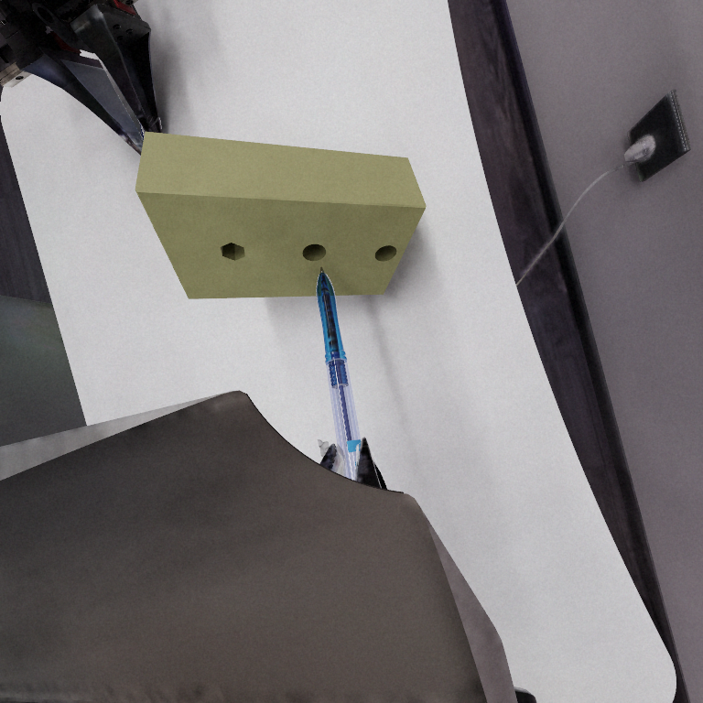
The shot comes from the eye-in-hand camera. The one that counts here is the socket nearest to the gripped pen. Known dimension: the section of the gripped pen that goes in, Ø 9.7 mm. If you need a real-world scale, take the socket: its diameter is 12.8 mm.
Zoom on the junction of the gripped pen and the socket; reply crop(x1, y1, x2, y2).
crop(250, 220, 350, 320)
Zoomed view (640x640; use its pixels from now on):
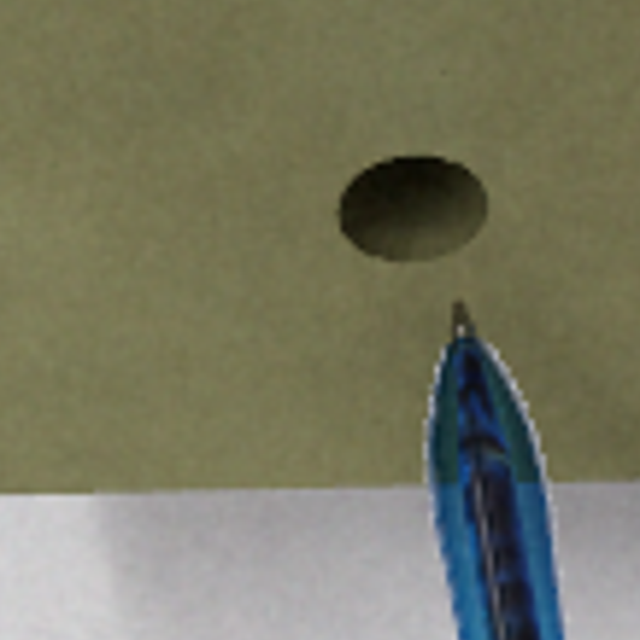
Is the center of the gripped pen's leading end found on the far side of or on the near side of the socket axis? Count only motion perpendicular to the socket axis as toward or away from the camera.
far side
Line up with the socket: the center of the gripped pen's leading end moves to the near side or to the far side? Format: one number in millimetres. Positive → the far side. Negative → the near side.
-3.2
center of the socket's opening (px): (413, 211)
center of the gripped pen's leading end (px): (458, 299)
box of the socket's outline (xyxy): [337, 155, 488, 263]
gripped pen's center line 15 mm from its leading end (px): (481, 446)
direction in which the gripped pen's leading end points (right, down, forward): [-0.17, -0.91, 0.38]
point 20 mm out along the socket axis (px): (443, 401)
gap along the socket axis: 7.3 mm
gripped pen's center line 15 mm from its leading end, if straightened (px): (482, 443)
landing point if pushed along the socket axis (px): (447, 233)
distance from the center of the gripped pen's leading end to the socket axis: 4.1 mm
